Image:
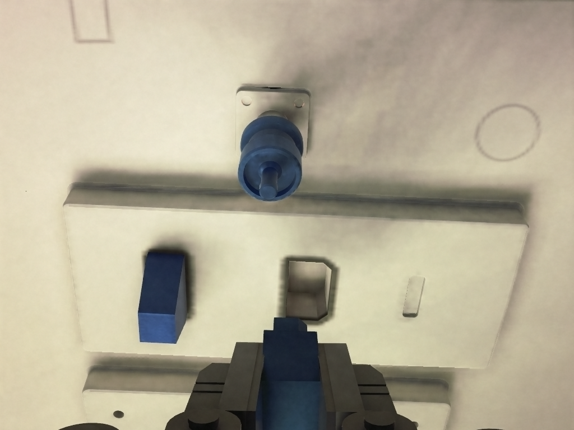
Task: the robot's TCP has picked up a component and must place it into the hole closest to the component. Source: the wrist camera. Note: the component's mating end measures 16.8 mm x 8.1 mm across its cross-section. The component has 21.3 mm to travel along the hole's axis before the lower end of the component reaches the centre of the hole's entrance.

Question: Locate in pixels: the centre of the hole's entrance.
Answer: [308, 292]

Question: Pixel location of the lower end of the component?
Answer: [289, 346]

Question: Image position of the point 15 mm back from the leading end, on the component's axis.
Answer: [290, 387]

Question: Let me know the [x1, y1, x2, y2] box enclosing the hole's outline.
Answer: [286, 261, 331, 320]

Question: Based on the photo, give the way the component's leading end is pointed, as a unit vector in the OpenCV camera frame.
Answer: [0.00, -0.43, 0.90]

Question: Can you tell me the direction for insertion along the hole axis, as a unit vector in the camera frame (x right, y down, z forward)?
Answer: [0.00, -0.54, 0.84]

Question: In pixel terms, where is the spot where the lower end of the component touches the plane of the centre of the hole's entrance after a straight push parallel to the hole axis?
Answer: [289, 290]

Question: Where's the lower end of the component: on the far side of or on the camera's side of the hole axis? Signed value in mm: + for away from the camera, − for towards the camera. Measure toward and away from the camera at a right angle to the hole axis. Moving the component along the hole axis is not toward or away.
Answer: -1

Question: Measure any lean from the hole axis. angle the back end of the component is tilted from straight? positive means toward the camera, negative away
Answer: +7.4°

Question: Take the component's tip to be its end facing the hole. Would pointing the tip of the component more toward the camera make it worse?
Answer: No

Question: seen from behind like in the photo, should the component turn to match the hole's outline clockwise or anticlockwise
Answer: clockwise

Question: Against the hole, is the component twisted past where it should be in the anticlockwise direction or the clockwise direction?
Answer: anticlockwise

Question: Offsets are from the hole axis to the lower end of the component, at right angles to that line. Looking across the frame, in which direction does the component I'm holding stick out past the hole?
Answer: To the left.

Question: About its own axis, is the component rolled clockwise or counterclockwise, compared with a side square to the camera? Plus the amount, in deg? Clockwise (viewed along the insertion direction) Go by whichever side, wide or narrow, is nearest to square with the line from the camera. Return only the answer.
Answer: 1.0° clockwise

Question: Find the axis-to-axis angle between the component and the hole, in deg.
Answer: 7.4
